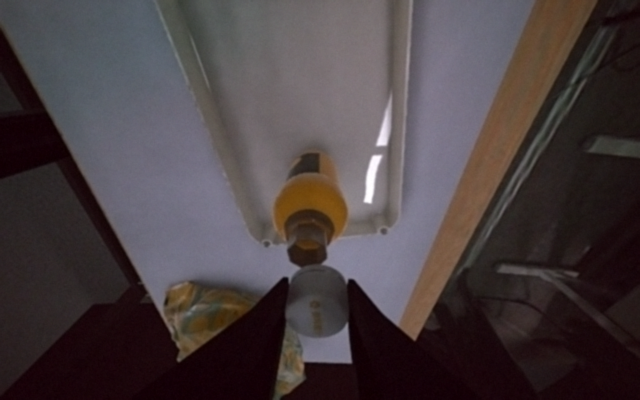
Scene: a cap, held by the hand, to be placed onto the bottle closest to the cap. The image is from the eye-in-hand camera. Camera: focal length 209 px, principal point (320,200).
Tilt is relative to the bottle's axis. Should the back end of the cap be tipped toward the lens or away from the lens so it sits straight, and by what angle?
Away from the lens, 5°
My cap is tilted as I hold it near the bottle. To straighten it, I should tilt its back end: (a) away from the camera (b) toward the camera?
a
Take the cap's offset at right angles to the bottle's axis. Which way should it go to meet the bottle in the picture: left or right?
Left
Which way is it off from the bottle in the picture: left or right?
Right
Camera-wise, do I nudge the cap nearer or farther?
nearer
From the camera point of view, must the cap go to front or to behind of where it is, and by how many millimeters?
To front, 4 mm
